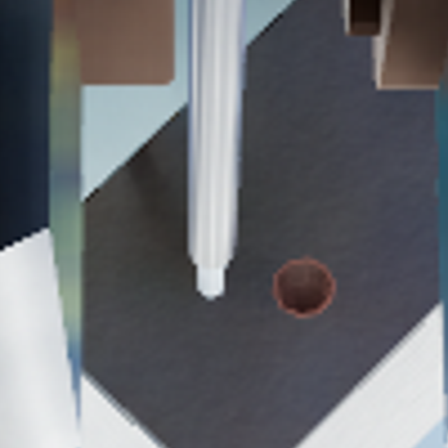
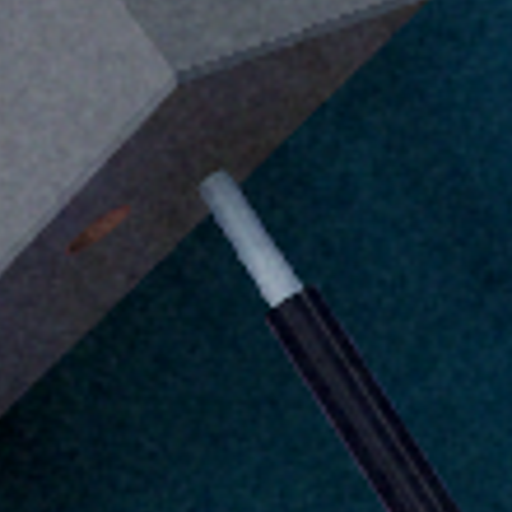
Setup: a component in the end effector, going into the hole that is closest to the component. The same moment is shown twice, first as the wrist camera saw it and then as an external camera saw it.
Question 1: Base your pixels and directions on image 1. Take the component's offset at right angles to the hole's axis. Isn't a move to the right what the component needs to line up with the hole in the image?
Yes
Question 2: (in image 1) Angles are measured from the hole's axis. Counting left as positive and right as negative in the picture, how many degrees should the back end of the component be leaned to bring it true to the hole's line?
4°
